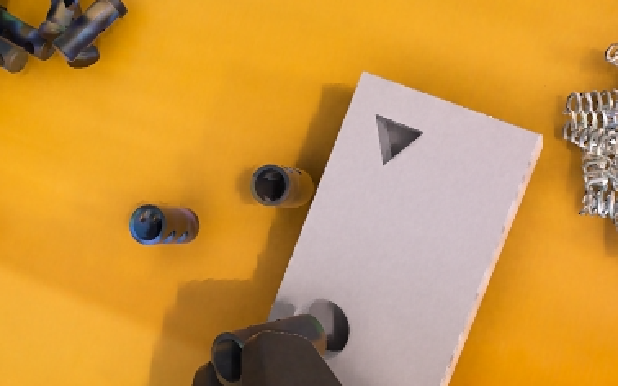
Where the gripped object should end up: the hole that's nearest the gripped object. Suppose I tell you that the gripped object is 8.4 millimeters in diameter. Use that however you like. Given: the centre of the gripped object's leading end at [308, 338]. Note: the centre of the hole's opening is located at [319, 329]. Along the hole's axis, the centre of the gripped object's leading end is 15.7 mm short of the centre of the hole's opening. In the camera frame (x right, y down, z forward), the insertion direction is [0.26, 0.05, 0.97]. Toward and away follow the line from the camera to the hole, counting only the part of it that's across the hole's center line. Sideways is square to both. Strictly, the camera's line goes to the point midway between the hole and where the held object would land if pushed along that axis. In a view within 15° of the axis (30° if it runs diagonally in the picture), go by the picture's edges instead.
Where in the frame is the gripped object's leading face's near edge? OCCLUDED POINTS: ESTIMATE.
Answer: [325, 328]

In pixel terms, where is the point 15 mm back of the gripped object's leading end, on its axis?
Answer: [244, 356]

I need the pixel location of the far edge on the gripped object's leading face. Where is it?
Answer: [292, 348]

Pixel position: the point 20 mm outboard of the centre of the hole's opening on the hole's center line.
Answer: [287, 346]

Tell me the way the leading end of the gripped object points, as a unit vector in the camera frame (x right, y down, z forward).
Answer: [0.63, -0.03, 0.77]

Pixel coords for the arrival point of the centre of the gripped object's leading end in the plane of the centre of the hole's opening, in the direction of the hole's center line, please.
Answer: [331, 326]

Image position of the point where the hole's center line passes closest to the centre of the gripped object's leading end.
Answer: [295, 342]

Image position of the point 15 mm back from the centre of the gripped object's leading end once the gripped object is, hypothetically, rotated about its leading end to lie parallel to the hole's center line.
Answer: [280, 353]

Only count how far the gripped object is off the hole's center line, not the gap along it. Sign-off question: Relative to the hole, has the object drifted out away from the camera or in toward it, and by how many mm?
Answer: In toward the camera, 2.3 mm

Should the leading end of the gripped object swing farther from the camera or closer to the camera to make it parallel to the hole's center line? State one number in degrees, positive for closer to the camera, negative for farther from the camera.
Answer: -23.8

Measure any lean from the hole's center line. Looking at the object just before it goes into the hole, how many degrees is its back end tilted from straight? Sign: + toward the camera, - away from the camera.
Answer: -23.8°
